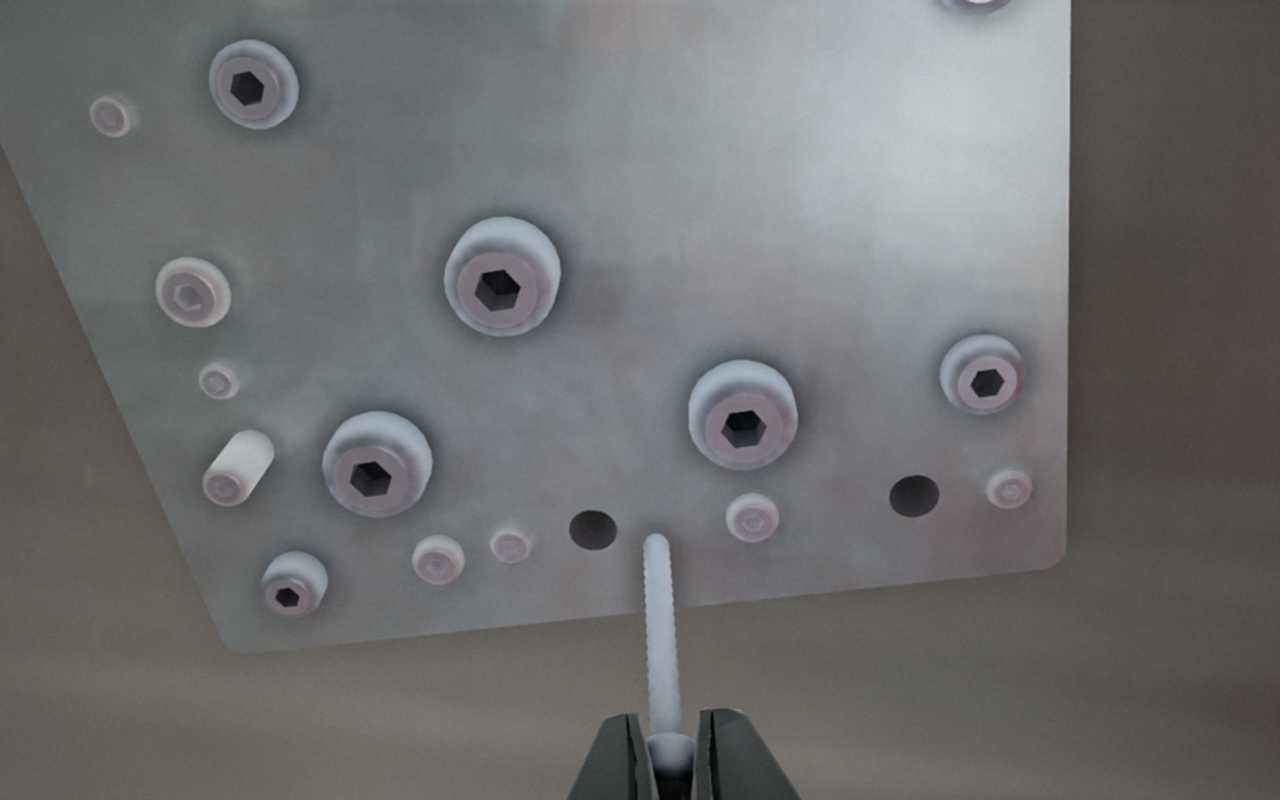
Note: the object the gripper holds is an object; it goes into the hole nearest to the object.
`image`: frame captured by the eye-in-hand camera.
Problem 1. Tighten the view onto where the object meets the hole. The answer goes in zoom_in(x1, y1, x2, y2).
zoom_in(460, 470, 770, 780)
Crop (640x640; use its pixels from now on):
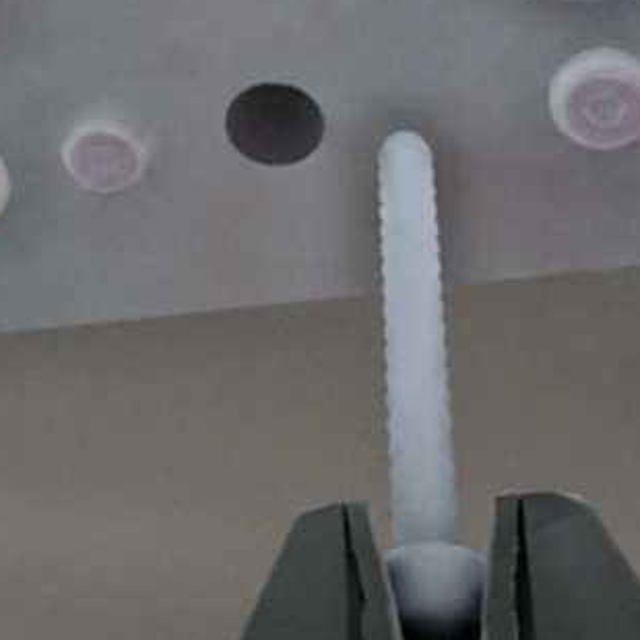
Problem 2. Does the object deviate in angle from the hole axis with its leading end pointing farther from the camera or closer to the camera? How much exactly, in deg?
farther, 1.5°
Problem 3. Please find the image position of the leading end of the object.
(404, 149)
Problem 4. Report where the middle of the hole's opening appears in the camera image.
(274, 124)
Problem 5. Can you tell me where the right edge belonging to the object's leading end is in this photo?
(431, 151)
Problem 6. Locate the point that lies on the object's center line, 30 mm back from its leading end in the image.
(423, 492)
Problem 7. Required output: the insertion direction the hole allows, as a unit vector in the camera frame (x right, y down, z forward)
[0.04, -0.46, 0.89]
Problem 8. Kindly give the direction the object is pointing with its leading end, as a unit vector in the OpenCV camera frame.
[-0.02, -0.44, 0.90]
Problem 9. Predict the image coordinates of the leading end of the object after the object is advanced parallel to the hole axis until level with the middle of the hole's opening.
(405, 131)
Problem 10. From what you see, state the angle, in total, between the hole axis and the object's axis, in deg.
3.3°
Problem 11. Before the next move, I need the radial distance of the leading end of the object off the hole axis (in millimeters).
8 mm
